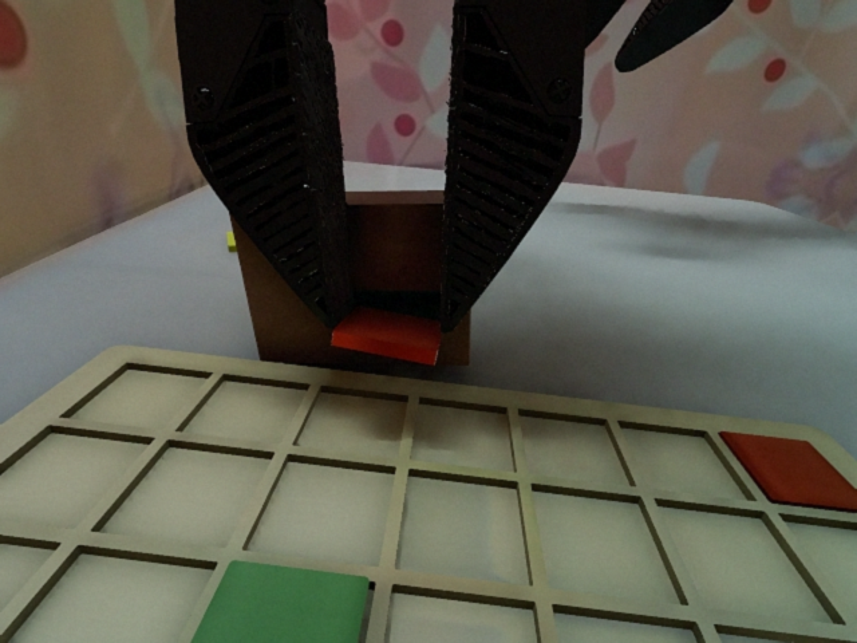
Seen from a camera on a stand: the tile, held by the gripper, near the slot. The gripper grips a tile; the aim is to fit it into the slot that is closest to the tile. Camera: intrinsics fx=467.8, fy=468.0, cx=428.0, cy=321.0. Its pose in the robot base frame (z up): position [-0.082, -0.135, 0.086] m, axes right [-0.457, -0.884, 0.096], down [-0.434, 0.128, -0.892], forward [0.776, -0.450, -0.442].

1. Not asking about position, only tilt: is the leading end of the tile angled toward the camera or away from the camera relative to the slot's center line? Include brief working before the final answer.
If it were straight, the tile would be seen about 27° from end-on
It's seen about 18° from end-on
Its tail end leans 27 - 18 = 9° toward the camera, so its leading end points away from the camera
Answer: away
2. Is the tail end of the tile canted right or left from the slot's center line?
left
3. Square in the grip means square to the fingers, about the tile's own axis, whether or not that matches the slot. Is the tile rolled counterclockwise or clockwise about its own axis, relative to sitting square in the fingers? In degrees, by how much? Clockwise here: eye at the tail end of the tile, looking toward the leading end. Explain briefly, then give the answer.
Across its leading end, its midline runs from (357, 311) to (443, 327)
Square in the fingers, that would run from (356, 318) to (443, 320)
So it's rolled about 10° clockwise
Answer: clockwise, 10°
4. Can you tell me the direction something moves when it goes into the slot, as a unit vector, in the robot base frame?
[0.85, -0.52, 0.00]
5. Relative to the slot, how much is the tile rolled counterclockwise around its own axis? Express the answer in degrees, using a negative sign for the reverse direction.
-10
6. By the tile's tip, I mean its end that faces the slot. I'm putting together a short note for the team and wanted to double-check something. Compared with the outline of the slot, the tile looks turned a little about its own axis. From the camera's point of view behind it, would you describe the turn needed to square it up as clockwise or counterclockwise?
Counterclockwise
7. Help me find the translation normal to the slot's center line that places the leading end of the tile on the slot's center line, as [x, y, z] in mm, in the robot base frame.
[1.4, 2.3, 0.2]
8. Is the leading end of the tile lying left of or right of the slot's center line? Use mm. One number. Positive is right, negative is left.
+2.6
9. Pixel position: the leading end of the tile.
(399, 319)
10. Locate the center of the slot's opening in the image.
(394, 306)
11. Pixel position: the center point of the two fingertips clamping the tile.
(392, 328)
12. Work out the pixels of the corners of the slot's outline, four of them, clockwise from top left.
(342, 292), (445, 292), (445, 320), (346, 319)
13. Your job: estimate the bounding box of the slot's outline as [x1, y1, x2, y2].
[342, 292, 445, 320]
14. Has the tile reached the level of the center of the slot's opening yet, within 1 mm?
no
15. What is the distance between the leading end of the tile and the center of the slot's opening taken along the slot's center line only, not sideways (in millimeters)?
7.8 mm
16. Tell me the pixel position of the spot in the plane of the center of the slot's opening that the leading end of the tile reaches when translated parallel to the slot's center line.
(403, 308)
